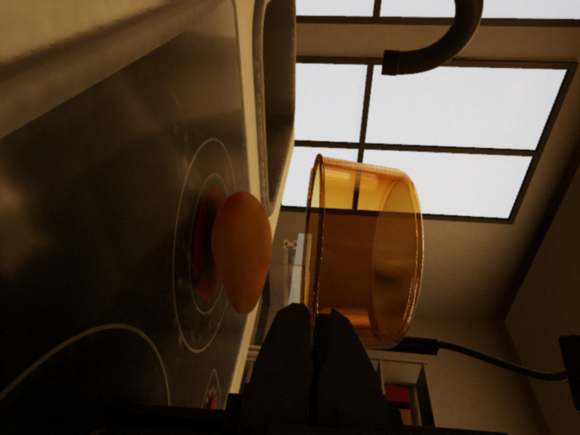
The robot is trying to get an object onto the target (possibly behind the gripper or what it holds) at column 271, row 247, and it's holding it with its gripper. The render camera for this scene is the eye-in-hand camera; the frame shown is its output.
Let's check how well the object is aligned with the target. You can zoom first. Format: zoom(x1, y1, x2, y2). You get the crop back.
zoom(130, 60, 460, 390)
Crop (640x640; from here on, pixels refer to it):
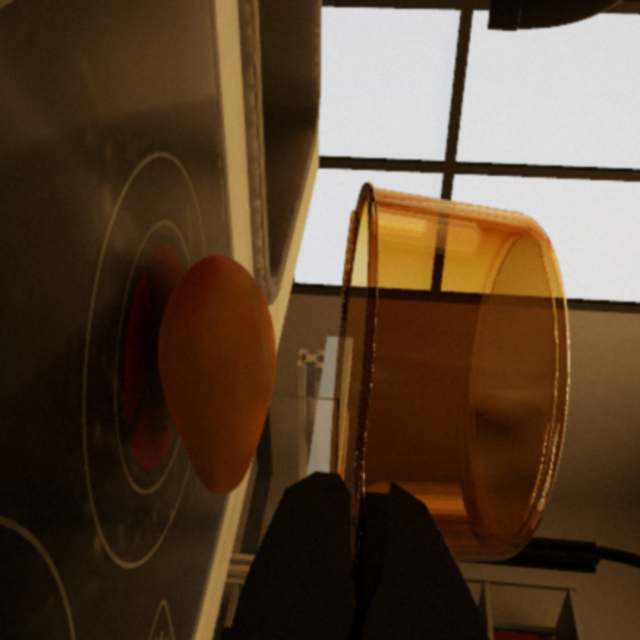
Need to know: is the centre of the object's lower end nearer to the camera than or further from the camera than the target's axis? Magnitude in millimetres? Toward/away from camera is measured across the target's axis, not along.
Hard to tell from this view: somewhere between 2 mm further and 13 mm further. A closer look or another angle would help.
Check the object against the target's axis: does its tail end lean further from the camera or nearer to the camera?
further
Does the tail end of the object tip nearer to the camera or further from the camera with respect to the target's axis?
further
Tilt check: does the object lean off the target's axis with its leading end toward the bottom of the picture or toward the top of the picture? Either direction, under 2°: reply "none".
none
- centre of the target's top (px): (273, 364)
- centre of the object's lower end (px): (346, 369)
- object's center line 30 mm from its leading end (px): (476, 380)
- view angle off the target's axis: 82°
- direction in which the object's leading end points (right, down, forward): [-1.00, -0.09, -0.01]
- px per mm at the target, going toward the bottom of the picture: 4.5
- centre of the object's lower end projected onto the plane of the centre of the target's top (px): (277, 365)
